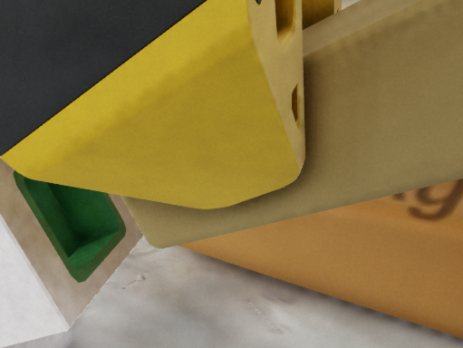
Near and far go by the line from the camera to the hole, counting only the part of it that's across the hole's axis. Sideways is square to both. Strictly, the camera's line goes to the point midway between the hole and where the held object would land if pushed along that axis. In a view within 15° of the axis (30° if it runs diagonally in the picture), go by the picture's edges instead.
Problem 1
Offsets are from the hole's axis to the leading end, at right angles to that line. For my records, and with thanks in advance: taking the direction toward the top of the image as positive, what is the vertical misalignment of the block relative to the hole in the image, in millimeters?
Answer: -2.3 mm
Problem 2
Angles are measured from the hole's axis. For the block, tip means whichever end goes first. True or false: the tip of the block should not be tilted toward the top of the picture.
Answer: True
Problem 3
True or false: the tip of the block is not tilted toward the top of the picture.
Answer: False
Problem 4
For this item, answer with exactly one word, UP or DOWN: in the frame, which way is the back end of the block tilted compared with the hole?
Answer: DOWN
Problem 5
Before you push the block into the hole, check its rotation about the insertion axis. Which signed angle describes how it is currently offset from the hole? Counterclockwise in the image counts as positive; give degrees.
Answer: +7°
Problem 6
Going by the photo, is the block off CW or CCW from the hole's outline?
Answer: It's off 7° CCW.
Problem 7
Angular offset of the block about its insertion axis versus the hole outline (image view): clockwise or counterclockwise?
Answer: counterclockwise
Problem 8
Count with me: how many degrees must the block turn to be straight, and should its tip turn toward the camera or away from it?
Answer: 6 degrees, toward the camera.
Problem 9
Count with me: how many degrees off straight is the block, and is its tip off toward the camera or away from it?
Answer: 6 degrees, away from the camera.
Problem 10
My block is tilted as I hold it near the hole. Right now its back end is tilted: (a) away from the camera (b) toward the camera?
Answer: b
